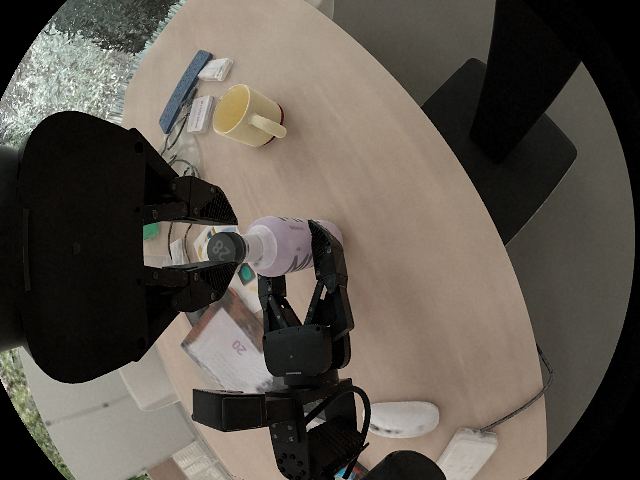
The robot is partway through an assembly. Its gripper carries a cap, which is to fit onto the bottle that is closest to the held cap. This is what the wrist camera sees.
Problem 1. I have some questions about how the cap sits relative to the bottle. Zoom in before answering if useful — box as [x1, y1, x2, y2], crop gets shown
[170, 200, 270, 300]
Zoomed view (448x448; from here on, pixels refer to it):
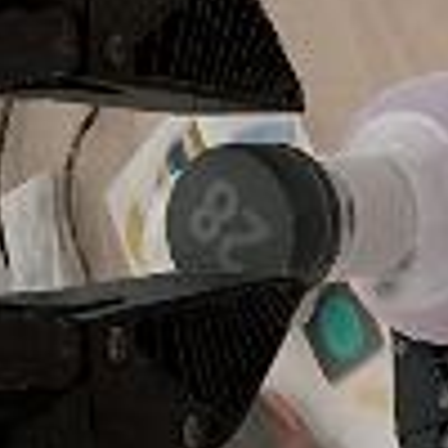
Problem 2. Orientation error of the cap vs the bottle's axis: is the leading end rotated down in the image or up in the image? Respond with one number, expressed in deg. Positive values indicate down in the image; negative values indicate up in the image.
0
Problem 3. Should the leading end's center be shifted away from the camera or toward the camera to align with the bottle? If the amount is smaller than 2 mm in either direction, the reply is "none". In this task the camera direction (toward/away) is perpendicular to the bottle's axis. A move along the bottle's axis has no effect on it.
none
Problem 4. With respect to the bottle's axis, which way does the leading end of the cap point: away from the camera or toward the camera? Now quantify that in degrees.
away, 16°
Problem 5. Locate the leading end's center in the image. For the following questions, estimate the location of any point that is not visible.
(275, 222)
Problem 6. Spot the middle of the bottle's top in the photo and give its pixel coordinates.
(317, 219)
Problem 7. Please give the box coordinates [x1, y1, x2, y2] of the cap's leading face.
[210, 142, 344, 302]
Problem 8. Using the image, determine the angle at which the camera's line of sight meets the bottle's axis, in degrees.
46°
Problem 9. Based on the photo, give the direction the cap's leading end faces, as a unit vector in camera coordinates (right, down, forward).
[0.18, 0.00, 0.98]
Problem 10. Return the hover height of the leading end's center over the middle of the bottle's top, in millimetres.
11 mm
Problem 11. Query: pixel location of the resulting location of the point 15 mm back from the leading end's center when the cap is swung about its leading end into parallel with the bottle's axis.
(215, 227)
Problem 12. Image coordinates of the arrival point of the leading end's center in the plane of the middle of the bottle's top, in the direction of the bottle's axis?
(315, 219)
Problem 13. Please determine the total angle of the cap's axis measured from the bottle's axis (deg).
16°
